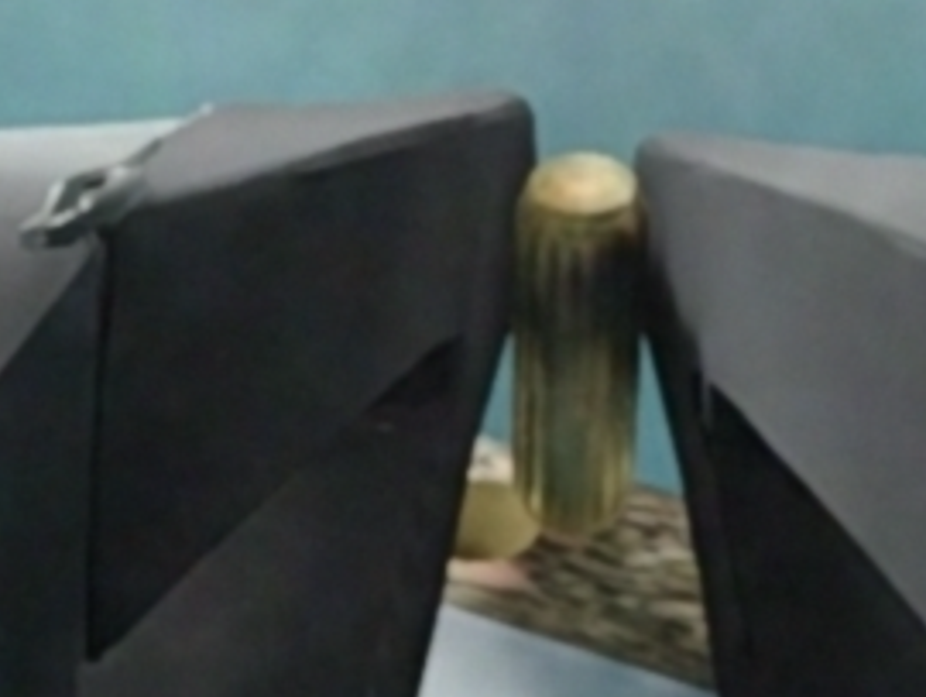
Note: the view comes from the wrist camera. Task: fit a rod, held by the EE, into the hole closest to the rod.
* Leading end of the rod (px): (571, 505)
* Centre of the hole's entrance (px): (476, 520)
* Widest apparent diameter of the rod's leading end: 113 px
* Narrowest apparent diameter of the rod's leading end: 82 px
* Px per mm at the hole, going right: 15.7
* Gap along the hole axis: 1 mm
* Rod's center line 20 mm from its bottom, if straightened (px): (576, 230)
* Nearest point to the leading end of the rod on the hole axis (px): (476, 501)
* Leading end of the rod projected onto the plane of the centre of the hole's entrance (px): (571, 524)
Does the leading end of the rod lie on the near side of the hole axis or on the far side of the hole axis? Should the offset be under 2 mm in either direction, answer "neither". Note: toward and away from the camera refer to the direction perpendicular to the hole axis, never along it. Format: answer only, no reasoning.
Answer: neither
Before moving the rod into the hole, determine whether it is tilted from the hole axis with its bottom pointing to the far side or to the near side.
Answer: Far side
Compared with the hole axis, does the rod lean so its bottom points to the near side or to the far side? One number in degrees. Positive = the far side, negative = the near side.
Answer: +5.2
